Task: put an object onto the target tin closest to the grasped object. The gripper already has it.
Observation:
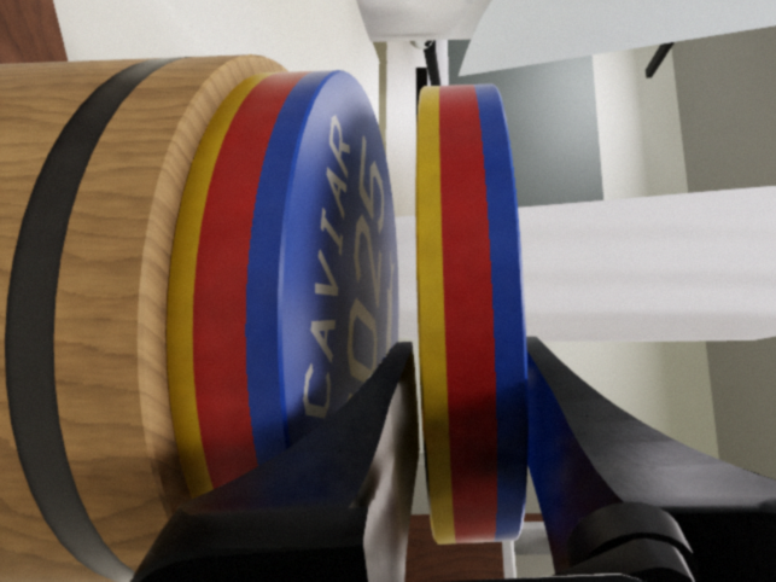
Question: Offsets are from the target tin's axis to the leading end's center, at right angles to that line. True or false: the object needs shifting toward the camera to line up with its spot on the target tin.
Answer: True

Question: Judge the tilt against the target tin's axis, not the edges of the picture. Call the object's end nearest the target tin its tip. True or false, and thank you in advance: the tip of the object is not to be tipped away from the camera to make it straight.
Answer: False

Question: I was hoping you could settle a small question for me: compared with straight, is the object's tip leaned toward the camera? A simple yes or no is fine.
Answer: Yes

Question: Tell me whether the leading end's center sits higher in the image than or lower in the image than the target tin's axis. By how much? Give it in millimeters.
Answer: Lower, 1.0 mm

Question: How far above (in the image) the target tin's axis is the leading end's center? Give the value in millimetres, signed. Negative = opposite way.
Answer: -1.0

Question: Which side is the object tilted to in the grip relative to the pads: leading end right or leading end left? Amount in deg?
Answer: Left, 90°

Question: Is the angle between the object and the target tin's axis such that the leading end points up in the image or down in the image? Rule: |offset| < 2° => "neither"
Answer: neither

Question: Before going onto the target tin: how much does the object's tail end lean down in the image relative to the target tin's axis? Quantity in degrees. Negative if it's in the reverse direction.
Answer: -1
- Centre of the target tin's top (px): x=365, y=300
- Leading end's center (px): x=432, y=302
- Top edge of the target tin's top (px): x=365, y=89
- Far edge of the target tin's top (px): x=399, y=300
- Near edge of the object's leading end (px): x=416, y=303
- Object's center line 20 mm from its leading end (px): x=497, y=299
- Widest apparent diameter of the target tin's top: 488 px
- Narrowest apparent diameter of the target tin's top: 118 px
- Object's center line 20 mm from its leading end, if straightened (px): x=497, y=300
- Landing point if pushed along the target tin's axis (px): x=372, y=303
